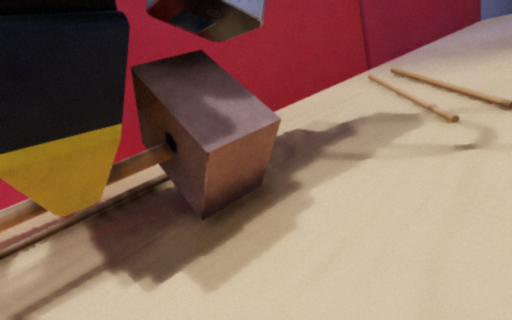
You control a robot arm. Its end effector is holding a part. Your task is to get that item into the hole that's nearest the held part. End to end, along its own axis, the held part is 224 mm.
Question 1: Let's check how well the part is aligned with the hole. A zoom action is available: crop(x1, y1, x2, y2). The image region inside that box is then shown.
crop(110, 80, 210, 180)
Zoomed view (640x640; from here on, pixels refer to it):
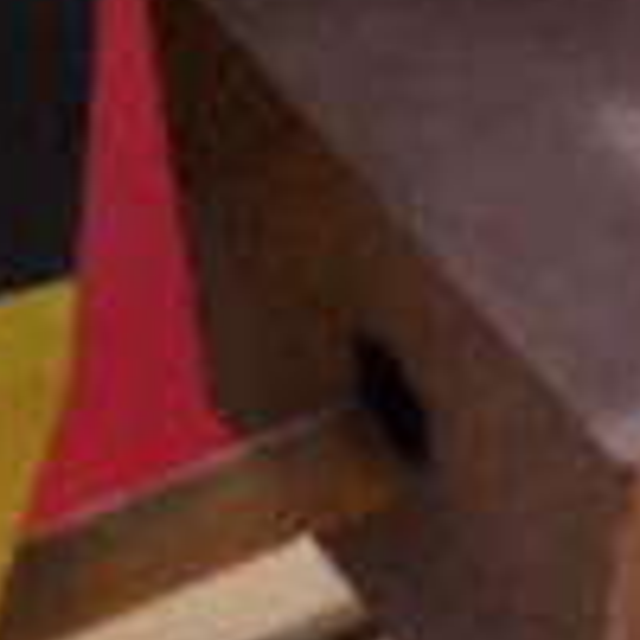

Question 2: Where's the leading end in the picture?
[373, 448]

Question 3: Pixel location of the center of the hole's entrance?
[392, 401]

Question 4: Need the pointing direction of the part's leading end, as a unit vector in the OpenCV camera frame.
[0.74, -0.40, 0.54]

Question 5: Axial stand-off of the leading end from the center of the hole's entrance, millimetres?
1.7 mm

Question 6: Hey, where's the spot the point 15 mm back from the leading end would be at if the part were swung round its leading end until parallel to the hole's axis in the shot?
[172, 533]

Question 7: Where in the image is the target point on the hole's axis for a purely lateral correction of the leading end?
[369, 410]

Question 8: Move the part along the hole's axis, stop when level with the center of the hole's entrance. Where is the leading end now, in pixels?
[395, 439]

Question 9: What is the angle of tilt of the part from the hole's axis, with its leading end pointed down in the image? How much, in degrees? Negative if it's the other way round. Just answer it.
0

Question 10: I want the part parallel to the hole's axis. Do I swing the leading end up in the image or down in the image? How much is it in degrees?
0°

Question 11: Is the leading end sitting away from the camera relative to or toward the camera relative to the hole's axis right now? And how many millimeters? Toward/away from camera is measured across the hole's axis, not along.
Away, 2.6 mm

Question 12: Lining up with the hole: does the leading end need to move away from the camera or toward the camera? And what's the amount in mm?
Toward, 2.6 mm
